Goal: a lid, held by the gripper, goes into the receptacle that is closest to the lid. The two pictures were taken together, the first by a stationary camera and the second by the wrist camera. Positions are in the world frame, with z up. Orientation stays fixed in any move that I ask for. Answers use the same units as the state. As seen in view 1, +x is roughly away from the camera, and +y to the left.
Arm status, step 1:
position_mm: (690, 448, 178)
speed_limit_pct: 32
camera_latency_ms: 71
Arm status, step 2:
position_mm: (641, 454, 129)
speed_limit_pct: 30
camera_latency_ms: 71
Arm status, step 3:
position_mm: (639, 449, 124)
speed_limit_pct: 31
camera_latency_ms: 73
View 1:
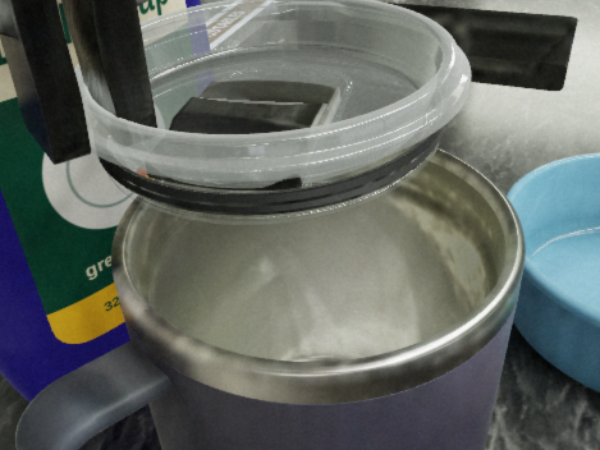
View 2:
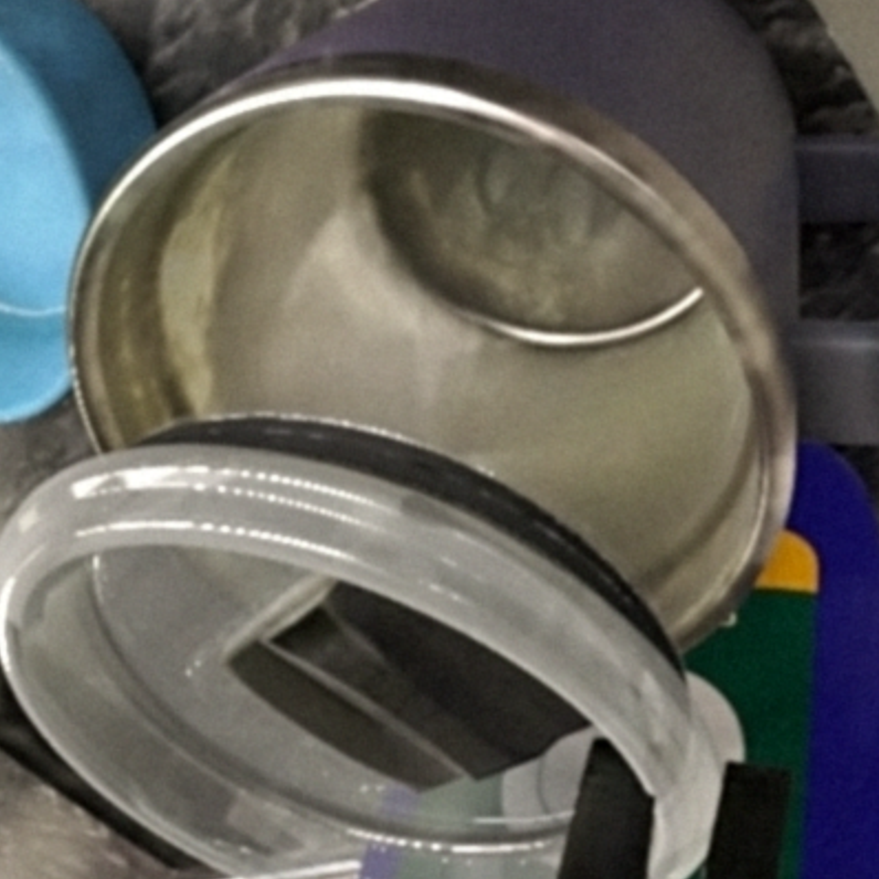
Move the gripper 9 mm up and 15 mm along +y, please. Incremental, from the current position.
(0, 15, 9)

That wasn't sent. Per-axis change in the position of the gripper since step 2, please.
(-2, -5, -5)

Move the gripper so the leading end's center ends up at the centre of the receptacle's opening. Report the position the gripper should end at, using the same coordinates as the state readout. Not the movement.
(619, 440, 112)
